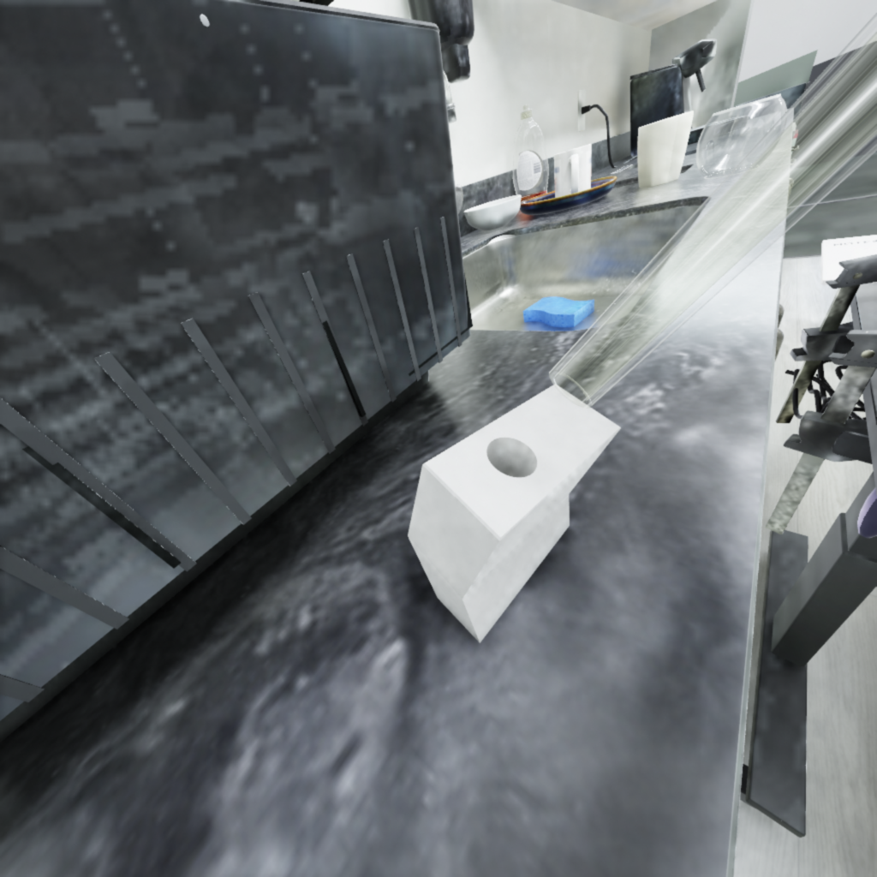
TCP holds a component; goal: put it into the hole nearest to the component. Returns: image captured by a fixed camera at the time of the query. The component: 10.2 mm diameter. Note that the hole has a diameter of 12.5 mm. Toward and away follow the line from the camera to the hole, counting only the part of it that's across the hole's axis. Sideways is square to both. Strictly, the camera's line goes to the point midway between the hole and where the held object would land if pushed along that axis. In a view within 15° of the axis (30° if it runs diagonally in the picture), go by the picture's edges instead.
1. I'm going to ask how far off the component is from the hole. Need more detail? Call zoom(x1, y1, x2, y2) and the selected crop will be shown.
zoom(350, 110, 760, 520)
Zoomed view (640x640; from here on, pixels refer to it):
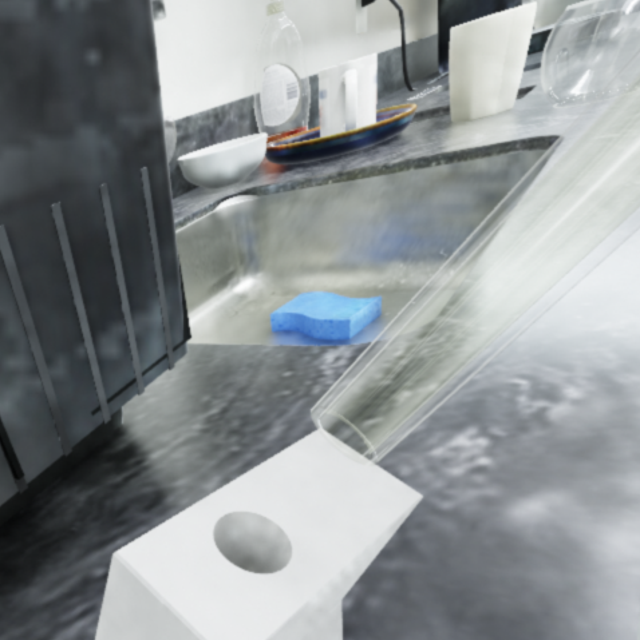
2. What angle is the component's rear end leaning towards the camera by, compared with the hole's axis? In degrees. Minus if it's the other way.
-10.3
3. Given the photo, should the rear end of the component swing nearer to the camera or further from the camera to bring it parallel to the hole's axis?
Nearer
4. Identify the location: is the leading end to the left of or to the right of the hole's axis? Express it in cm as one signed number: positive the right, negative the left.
0.40
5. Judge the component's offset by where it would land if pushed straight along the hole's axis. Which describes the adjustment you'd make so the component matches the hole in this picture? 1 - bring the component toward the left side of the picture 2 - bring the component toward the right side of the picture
1
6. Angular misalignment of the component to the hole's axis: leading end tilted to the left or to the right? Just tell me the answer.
Left
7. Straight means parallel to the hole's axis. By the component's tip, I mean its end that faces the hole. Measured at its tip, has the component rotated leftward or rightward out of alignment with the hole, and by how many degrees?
Leftward, 15.5°
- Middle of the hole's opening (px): [252, 540]
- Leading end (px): [343, 436]
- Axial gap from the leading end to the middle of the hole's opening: 2.25 cm
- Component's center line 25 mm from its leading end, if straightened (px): [468, 216]
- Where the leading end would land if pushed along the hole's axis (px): [278, 550]
